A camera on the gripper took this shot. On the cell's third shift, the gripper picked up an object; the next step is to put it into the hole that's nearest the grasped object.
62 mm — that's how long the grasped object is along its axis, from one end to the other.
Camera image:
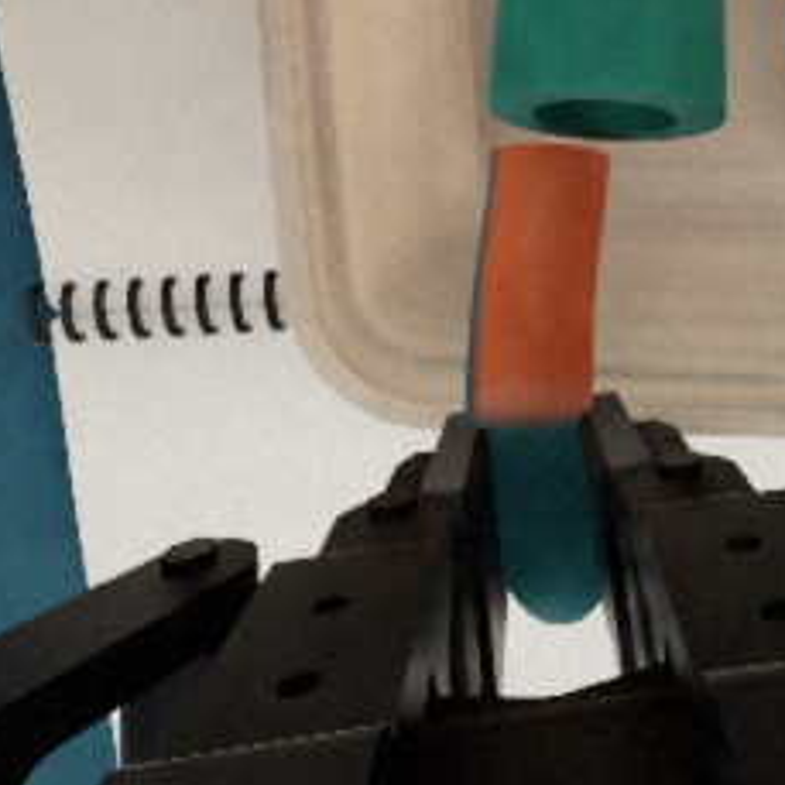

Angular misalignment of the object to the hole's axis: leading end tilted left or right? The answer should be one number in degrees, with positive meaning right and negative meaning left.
-0.8
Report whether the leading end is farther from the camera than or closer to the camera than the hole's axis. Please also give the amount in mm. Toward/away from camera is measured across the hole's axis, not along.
farther, 12.9 mm
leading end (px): (550, 152)
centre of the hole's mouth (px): (605, 117)
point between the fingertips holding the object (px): (541, 492)
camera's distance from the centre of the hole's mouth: 12.0 cm
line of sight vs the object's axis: 81.3°
